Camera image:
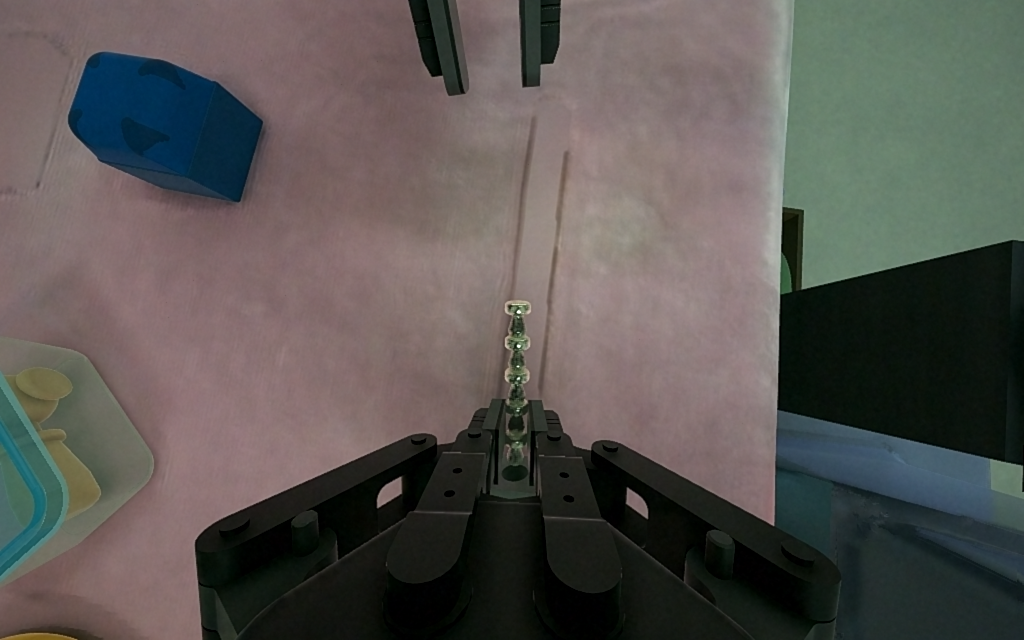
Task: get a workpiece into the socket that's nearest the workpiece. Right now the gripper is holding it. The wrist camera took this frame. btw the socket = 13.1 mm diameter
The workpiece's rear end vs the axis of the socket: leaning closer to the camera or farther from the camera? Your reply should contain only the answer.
closer
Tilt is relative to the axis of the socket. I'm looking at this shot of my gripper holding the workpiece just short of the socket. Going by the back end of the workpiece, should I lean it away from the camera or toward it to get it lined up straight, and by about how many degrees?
Away from the camera, 3.9°
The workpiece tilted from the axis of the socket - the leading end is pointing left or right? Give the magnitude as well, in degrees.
left, 4.8°
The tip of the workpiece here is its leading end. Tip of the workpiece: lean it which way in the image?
Right
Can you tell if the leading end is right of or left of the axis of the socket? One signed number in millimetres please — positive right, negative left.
0.5
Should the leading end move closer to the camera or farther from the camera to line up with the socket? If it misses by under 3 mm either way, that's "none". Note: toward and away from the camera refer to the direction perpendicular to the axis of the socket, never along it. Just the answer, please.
closer
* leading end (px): (515, 462)
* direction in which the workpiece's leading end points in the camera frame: [-0.01, 0.98, 0.21]
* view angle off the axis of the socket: 55.1°
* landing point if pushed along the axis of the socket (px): (515, 466)
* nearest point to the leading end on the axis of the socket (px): (514, 468)
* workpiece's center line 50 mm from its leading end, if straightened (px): (507, 365)
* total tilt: 6.2°
